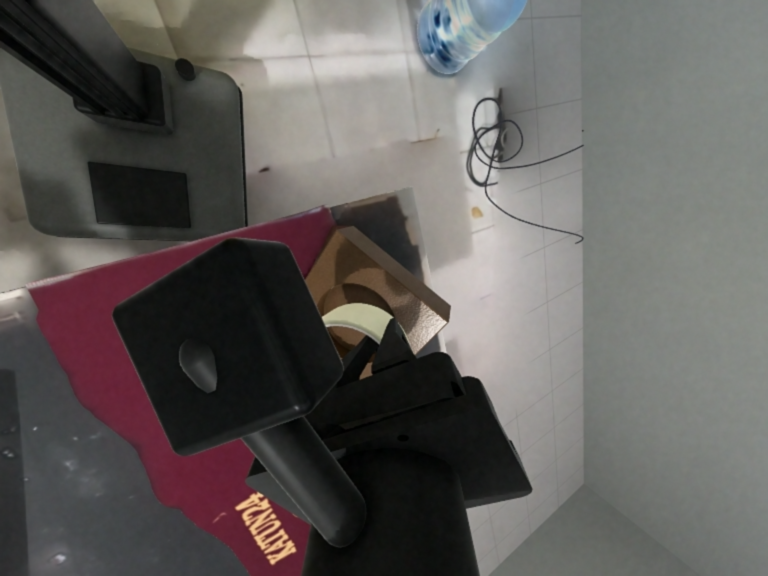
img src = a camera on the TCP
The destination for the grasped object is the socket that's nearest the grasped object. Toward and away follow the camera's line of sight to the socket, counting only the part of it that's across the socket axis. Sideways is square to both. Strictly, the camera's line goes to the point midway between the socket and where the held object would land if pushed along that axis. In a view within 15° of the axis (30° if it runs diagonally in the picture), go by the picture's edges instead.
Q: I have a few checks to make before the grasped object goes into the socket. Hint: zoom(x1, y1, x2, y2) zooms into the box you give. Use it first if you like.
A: zoom(270, 240, 510, 480)
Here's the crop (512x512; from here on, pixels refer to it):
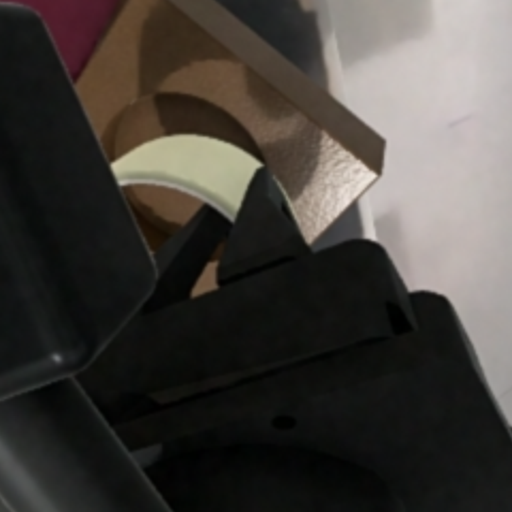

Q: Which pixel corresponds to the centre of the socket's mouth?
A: (180, 181)

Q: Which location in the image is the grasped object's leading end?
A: (192, 240)

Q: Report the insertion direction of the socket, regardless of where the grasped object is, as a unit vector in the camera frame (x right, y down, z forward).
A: [0.27, -0.30, 0.92]

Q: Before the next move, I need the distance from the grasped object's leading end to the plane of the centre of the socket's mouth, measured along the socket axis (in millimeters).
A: 48

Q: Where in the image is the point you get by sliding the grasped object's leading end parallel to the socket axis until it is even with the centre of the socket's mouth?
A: (228, 187)

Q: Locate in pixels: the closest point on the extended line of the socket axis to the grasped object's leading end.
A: (135, 232)

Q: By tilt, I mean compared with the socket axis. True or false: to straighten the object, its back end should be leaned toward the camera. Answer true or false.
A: false

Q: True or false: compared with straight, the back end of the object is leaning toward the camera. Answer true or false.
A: true

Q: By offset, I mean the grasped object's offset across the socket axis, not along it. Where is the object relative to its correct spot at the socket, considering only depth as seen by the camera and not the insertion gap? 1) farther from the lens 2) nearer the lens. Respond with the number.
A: 2

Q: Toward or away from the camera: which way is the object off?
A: Toward the camera

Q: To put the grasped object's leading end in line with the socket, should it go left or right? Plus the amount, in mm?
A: 20 mm left

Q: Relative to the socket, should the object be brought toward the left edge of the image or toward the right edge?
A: It should be brought toward the left edge.
